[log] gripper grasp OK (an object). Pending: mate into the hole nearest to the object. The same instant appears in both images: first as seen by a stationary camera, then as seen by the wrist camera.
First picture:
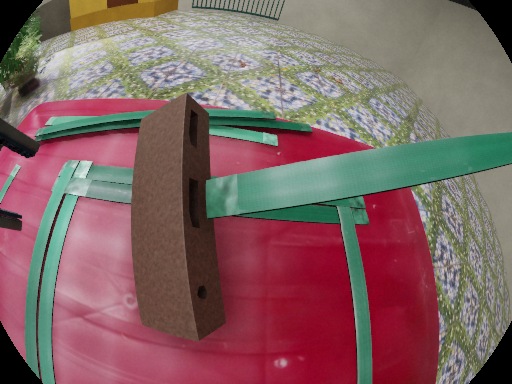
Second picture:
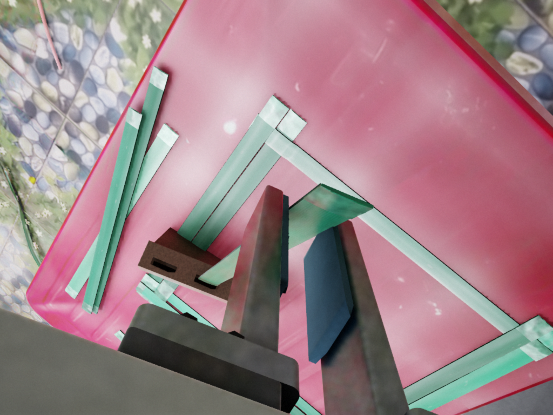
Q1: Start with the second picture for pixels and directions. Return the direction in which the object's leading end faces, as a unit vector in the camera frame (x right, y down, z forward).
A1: [-0.26, 0.22, 0.94]
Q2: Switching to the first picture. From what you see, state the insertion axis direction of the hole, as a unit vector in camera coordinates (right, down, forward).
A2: [-0.93, 0.21, 0.32]
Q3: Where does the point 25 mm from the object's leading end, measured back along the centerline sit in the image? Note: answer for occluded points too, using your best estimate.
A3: (267, 188)
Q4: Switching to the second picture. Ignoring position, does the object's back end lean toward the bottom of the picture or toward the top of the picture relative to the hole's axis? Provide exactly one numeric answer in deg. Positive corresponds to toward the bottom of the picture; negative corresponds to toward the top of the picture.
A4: -1.0
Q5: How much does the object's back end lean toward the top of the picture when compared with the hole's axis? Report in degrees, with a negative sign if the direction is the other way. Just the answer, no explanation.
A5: 1.0
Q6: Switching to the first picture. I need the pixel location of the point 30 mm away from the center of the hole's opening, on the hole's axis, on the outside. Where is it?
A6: (262, 186)
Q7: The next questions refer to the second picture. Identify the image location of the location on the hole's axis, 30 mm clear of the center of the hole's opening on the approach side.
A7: (209, 280)
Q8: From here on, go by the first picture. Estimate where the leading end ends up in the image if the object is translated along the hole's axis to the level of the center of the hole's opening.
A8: (193, 202)
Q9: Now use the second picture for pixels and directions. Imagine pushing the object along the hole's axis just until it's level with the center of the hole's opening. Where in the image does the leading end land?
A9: (206, 282)
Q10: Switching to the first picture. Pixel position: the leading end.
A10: (206, 199)
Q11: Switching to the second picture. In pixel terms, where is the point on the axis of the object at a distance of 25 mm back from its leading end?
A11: (211, 279)
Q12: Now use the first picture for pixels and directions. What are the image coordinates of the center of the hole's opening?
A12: (193, 202)
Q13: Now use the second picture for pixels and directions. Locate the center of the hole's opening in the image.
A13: (206, 282)
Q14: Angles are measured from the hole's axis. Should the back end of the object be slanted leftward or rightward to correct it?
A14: It should be slanted leftward.
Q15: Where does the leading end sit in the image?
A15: (207, 282)
